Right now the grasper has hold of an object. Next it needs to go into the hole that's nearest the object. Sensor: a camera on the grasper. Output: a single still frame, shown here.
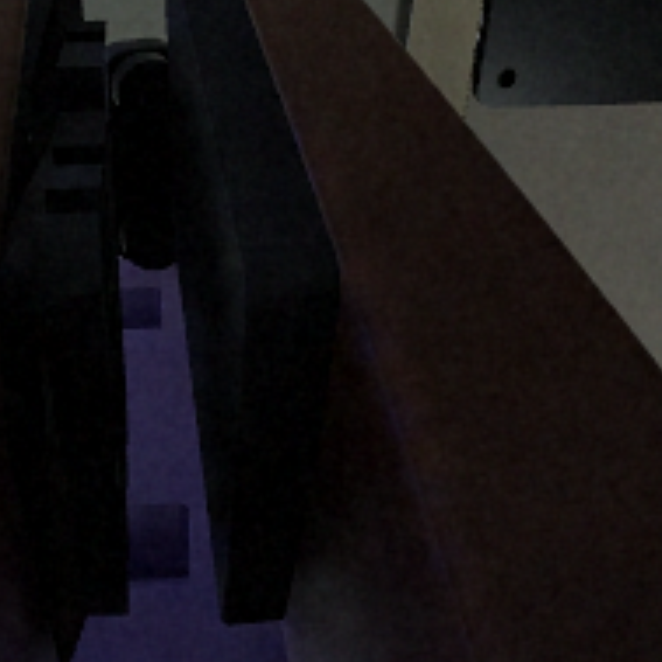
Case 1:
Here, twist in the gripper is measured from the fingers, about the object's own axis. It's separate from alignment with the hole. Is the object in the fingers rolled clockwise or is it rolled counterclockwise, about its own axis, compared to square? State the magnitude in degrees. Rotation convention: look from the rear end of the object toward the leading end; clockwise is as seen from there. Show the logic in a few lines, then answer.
Across its leading end, its midline runs from [113, 262] to [185, 251]
Square in the fingers, that would run from [113, 259] to [186, 254]
So it's rolled about 11° counterclockwise
Answer: 11 degrees counterclockwise
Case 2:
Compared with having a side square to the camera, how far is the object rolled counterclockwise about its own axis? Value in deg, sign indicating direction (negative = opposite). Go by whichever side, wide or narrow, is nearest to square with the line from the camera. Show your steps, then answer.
Across its leading end, its midline runs from [113, 262] to [185, 251]
Square to the camera, that would run from [113, 258] to [186, 255]
So it's rolled about 13° counterclockwise
Answer: 13
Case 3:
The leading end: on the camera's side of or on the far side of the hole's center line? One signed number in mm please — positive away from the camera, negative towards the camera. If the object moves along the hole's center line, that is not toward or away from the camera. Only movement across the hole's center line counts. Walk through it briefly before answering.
Leading end at [149, 257], hole at [133, 541]
Gap along the axis ≈ 34.1 mm
Pushed straight in, it lands at [157, 553]
Its miss has a component of 13.5 px towards the camera
Scale that way ≈ 7.16 px/mm
Offset = 13.5 / 7.16 = 1.9 mm
Answer: -1.9
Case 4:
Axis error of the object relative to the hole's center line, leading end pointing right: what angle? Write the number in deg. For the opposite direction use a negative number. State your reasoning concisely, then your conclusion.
Leading end at [149, 257]
10 mm back along its center line: [145, 140]
If it were straight, that would be at [145, 139]
The difference has a component of 0.6 px left
At about 13.77 px/mm, that's 0.6 / 13.77 = 0.0 mm
Its rear end leans asin(0.0 / 10) = 0° that way
Answer: 0
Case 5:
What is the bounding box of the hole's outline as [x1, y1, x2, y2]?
[73, 503, 193, 581]
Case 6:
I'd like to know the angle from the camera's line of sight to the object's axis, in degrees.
60
